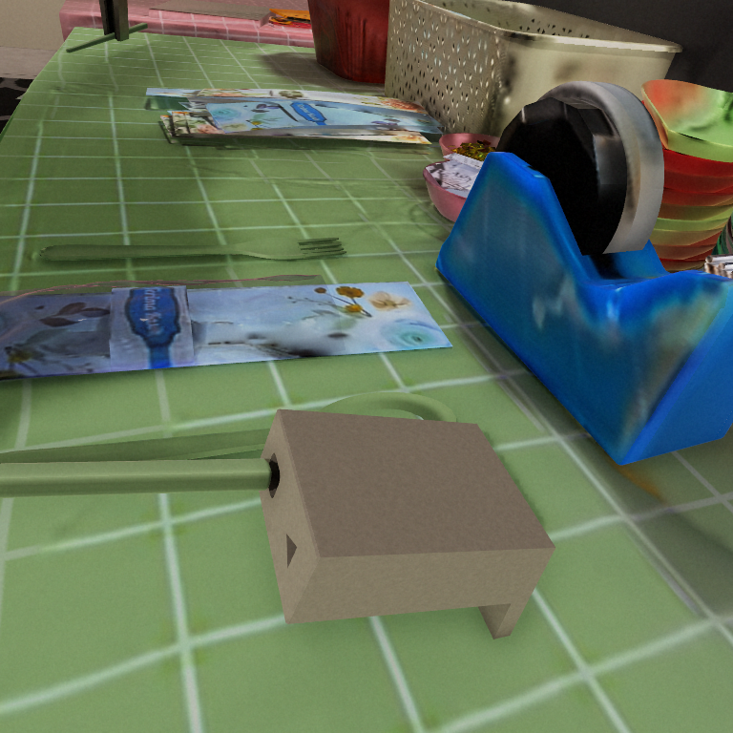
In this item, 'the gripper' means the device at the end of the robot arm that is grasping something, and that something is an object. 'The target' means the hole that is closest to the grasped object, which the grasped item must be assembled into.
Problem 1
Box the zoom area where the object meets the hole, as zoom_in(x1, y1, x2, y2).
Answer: zoom_in(150, 380, 340, 570)
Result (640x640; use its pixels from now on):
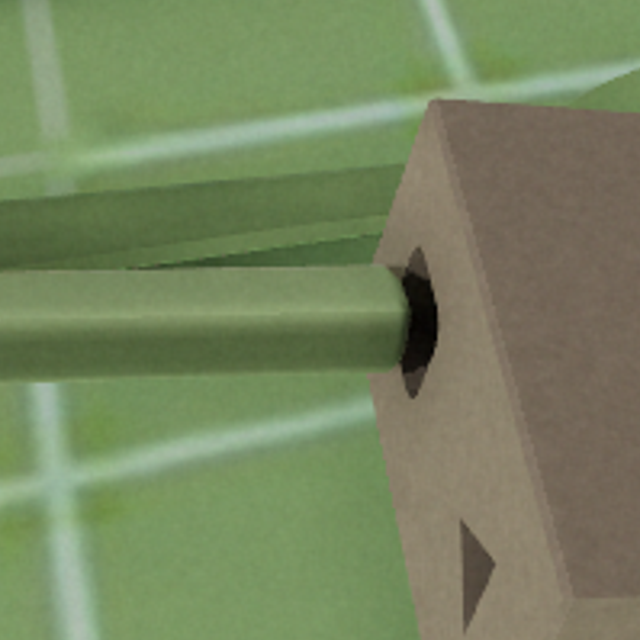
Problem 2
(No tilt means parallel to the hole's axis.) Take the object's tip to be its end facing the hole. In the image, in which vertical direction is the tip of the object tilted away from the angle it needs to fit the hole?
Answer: Up
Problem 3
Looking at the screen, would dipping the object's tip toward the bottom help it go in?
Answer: Yes
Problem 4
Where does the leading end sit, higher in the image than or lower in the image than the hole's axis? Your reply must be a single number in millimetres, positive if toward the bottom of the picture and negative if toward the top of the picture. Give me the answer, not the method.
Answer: 0
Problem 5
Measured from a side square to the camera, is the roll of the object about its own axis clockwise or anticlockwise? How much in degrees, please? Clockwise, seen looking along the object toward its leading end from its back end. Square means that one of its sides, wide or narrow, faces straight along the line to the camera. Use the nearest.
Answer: 34.2 degrees clockwise
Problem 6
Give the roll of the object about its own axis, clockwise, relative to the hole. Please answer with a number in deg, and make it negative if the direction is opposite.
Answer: -13.0
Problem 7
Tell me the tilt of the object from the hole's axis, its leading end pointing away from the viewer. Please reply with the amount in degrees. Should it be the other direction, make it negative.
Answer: -2.5
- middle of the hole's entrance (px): (415, 322)
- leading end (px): (399, 317)
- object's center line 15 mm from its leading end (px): (183, 323)
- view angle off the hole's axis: 72.3 degrees
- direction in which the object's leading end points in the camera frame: [0.91, 0.05, 0.41]
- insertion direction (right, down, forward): [0.89, 0.10, 0.44]
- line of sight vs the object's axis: 75.3 degrees
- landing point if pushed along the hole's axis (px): (415, 318)
